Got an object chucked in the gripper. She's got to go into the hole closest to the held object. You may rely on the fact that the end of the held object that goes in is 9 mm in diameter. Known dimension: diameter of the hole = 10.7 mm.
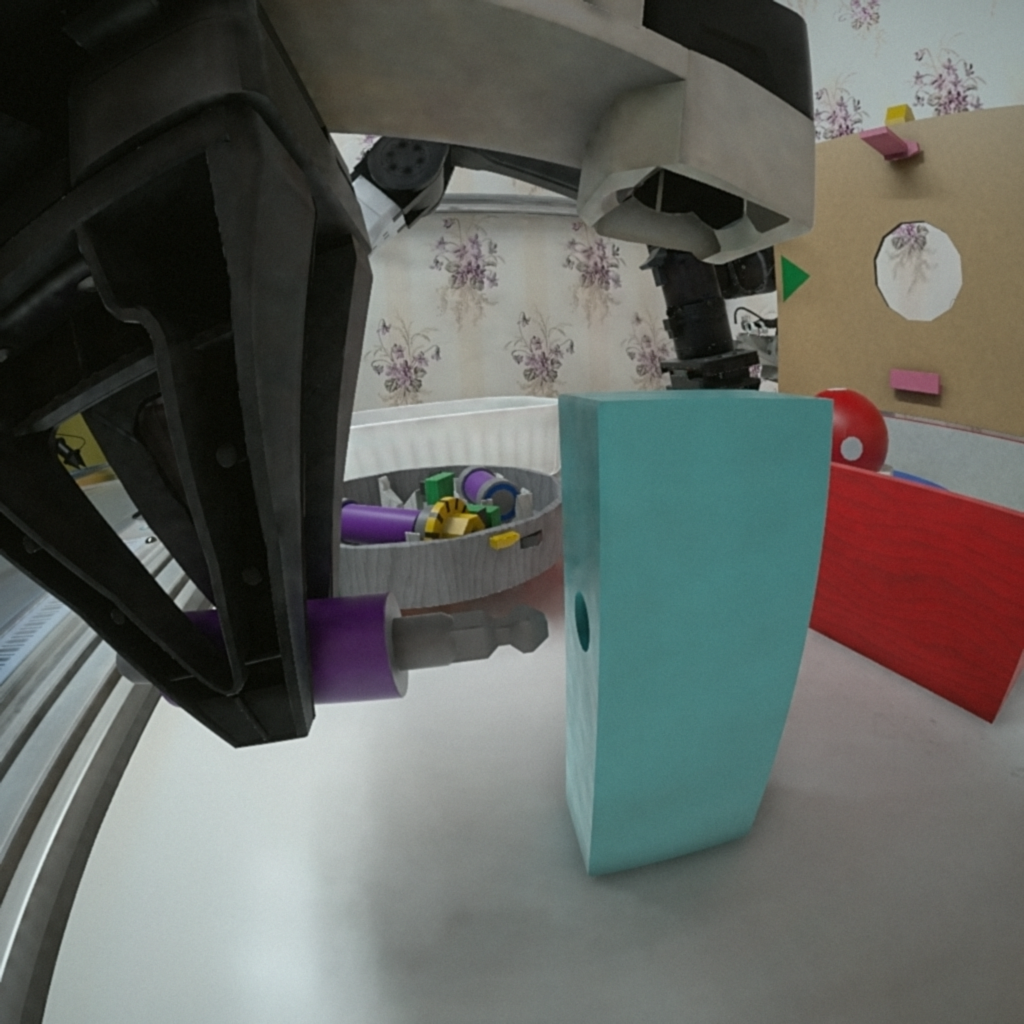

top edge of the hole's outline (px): (578,590)
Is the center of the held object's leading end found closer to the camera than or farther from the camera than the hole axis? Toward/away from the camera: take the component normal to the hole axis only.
closer
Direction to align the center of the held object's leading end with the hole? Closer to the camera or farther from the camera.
farther
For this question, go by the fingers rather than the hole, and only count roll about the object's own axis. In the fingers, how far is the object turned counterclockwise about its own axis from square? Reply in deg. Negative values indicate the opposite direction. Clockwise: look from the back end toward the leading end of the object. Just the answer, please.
2
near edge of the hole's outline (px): (588,620)
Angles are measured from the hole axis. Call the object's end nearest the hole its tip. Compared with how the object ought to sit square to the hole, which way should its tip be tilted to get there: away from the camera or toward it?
Away from the camera
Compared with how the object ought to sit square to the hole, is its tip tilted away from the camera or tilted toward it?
Toward it
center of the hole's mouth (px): (581,621)
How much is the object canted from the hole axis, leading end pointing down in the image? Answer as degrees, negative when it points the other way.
-2
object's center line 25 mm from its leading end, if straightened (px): (396,639)
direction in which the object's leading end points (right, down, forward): [0.99, -0.13, 0.08]
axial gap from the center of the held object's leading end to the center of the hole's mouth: 6.3 mm
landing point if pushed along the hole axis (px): (583,620)
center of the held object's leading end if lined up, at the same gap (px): (545,626)
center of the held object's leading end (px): (547,625)
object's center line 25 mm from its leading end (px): (397,644)
